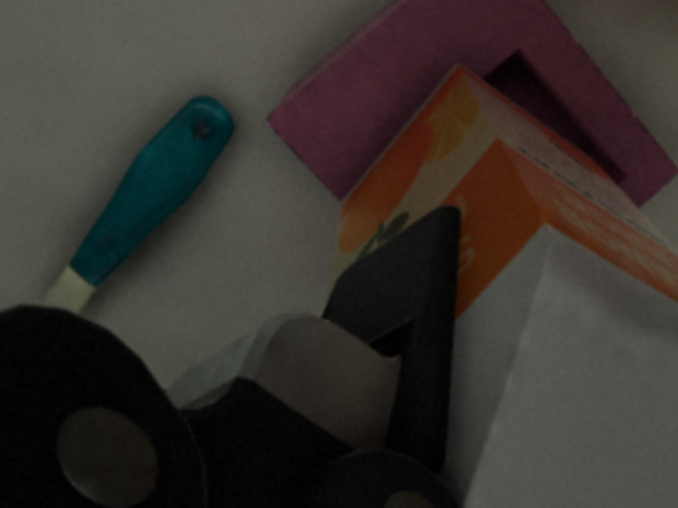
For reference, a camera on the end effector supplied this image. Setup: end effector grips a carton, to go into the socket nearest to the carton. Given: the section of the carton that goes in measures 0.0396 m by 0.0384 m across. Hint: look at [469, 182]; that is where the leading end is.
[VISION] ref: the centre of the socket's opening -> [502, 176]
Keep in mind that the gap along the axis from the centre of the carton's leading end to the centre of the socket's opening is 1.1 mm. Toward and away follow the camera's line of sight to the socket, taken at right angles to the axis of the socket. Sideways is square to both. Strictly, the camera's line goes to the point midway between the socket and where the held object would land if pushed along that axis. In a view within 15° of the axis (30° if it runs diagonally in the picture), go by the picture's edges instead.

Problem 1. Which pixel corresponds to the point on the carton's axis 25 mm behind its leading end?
[488, 235]
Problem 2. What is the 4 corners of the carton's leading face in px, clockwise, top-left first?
[455, 57], [592, 159], [481, 288], [341, 200]
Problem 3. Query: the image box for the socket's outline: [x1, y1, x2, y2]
[367, 45, 627, 291]
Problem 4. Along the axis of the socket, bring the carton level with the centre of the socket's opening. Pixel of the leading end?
[468, 180]
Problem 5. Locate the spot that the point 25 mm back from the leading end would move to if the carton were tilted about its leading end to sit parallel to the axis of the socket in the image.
[487, 232]
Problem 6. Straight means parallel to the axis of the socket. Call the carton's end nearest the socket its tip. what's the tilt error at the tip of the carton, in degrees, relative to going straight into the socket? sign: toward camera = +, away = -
+2°
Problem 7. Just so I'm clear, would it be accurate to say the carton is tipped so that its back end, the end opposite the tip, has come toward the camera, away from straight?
No
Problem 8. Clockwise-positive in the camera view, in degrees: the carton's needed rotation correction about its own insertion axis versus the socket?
12°
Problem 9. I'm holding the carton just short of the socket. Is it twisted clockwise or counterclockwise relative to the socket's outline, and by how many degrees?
Counterclockwise, 12 degrees.
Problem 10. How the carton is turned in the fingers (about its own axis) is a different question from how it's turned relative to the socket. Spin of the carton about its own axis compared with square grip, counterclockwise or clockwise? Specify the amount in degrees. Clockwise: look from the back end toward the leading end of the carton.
8° counterclockwise
